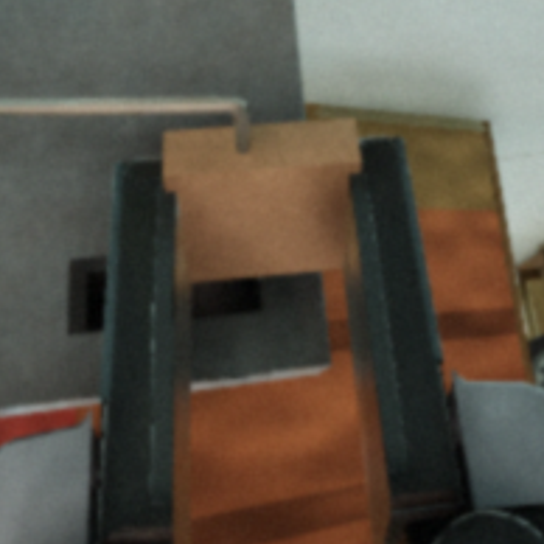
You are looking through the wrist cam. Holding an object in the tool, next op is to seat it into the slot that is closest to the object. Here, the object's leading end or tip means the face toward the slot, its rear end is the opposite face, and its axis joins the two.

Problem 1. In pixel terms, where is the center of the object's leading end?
(265, 254)
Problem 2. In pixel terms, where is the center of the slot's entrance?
(164, 285)
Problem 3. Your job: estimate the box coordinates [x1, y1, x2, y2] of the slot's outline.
[67, 238, 261, 335]
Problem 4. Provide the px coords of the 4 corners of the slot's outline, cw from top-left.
(69, 259), (256, 238), (261, 310), (67, 335)
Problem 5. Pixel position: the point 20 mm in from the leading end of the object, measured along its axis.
(262, 169)
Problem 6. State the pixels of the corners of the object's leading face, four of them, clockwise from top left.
(181, 240), (345, 226), (350, 268), (180, 283)
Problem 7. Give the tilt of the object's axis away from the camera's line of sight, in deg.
26
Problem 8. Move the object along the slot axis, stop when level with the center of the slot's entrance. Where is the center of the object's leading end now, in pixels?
(265, 261)
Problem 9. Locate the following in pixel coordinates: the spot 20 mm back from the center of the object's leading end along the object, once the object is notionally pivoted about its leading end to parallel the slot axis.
(265, 227)
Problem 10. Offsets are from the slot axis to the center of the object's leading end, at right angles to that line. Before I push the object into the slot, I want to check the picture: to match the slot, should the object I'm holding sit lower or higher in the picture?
lower
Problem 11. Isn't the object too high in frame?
Yes
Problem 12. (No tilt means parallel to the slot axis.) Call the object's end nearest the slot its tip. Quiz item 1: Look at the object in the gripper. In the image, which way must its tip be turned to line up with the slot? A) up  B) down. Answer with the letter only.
A
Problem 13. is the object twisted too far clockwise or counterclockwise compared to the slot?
clockwise
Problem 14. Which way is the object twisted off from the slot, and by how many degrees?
Clockwise, 2°
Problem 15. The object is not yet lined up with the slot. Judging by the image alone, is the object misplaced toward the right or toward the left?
Toward the right
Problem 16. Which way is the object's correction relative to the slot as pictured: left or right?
Left
